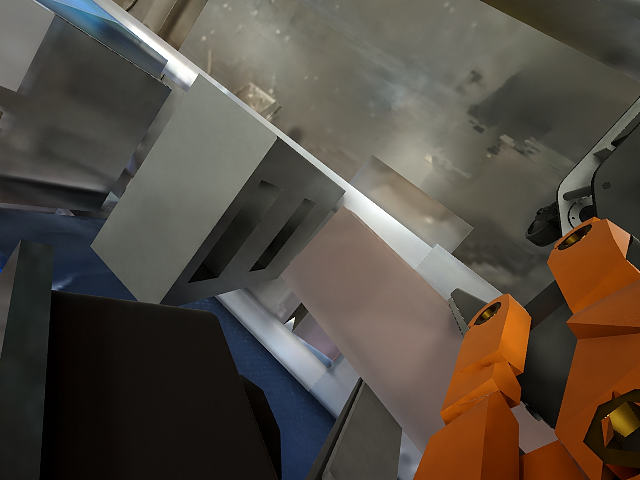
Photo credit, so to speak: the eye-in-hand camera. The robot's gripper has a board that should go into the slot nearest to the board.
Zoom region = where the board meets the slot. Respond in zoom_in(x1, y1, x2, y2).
zoom_in(130, 110, 490, 470)
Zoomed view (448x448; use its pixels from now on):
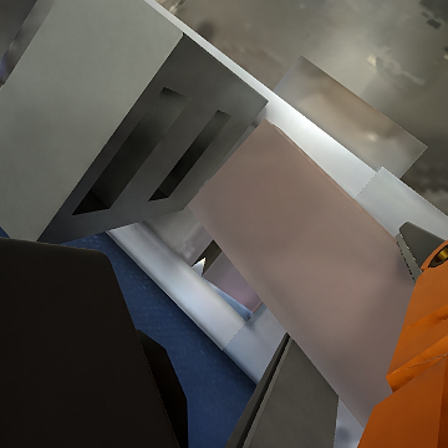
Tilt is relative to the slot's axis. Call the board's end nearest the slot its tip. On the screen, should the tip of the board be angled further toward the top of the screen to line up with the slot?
No
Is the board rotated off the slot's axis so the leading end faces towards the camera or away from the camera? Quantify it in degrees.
away, 10°
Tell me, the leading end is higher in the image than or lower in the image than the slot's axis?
higher
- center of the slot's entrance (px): (191, 157)
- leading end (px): (234, 166)
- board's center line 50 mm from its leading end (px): (325, 265)
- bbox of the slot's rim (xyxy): [147, 109, 232, 201]
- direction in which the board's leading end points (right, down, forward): [-0.62, -0.67, 0.40]
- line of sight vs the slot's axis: 72°
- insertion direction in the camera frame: [-0.74, -0.64, 0.22]
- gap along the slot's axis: 16.4 mm
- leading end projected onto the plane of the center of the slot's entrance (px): (204, 140)
